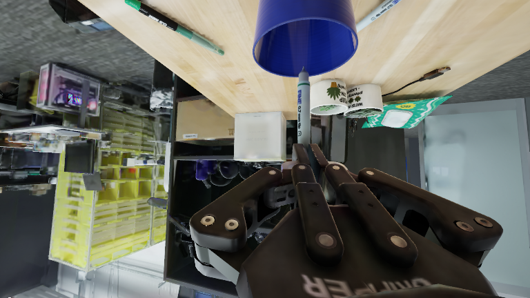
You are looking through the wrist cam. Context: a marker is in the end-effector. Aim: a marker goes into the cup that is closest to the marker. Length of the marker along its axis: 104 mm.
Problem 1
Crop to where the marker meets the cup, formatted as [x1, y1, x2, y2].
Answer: [240, 0, 410, 170]
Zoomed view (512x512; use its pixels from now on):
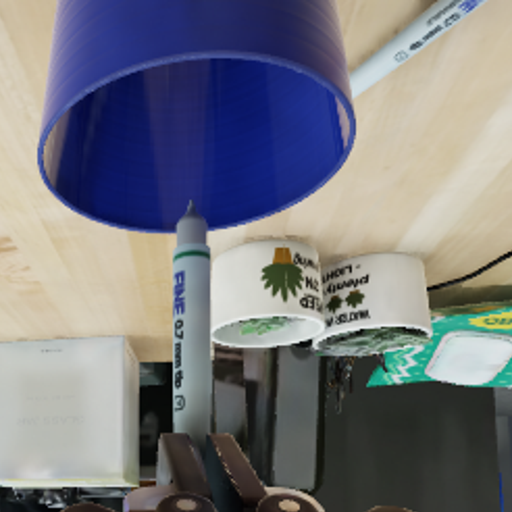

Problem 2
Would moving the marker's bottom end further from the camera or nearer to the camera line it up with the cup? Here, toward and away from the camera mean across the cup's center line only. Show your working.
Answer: Leading end at (191, 200), cup at (189, 165)
Gap along the axis ≈ 3.6 mm
Pushed straight in, it lands at (191, 188)
Its miss has a component of 22.4 px further from the camera
Scale that way ≈ 1.93 px/mm
Offset = 22.4 / 1.93 = 11.6 mm
Answer: nearer

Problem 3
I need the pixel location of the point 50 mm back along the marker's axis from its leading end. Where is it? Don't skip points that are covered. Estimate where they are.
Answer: (192, 372)

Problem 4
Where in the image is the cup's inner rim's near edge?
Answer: (188, 60)

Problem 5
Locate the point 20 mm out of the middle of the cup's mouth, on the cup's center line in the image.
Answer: (189, 237)

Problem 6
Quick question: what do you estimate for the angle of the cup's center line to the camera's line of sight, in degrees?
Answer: 60 degrees

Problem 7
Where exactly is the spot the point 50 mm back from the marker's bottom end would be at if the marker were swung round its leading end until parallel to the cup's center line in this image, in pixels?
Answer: (193, 372)
